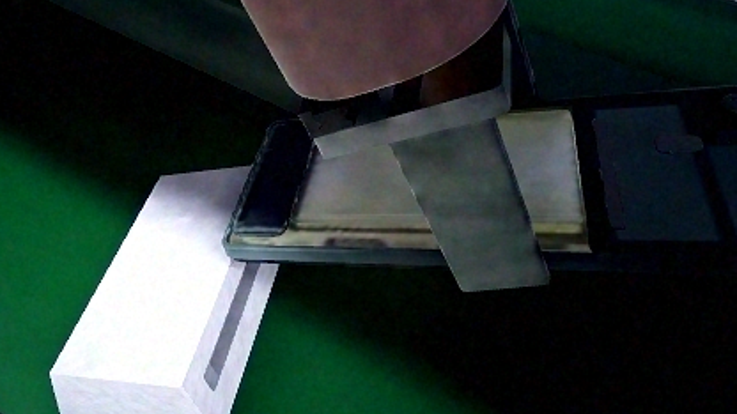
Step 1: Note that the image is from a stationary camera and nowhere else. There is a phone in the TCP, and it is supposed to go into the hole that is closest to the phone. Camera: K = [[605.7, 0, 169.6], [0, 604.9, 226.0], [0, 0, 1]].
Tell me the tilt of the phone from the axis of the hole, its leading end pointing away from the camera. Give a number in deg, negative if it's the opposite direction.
-5
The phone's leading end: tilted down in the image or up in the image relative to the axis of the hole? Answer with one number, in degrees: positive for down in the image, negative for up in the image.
-3
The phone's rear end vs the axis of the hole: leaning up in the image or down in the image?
down
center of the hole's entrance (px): (244, 287)
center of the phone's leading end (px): (248, 185)
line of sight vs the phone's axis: 69°
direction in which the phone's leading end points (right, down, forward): [-0.88, -0.01, 0.47]
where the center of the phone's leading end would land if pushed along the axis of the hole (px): (240, 185)
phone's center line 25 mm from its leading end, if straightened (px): (309, 179)
